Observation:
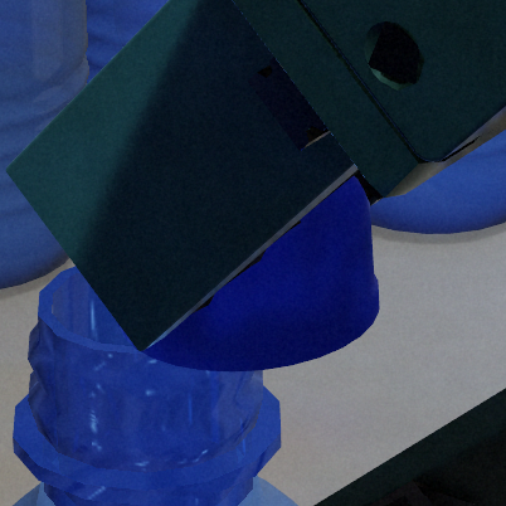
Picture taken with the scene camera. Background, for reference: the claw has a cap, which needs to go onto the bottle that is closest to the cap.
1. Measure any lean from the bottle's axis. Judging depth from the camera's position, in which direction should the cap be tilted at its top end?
Toward the camera's position
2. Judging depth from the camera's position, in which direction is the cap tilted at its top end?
Away from the camera's position
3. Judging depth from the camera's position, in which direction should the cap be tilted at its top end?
Toward the camera's position
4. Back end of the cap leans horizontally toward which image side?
Left
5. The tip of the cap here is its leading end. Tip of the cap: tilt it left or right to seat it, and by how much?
Left by 3.1°
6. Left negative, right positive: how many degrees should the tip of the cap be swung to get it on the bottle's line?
-3.1°
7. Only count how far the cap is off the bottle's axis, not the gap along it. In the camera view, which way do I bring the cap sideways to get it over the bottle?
To the left
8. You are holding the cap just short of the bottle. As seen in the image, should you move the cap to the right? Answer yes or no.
No
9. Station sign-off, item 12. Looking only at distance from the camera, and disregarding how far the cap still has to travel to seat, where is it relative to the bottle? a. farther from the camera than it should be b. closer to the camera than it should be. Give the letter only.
b
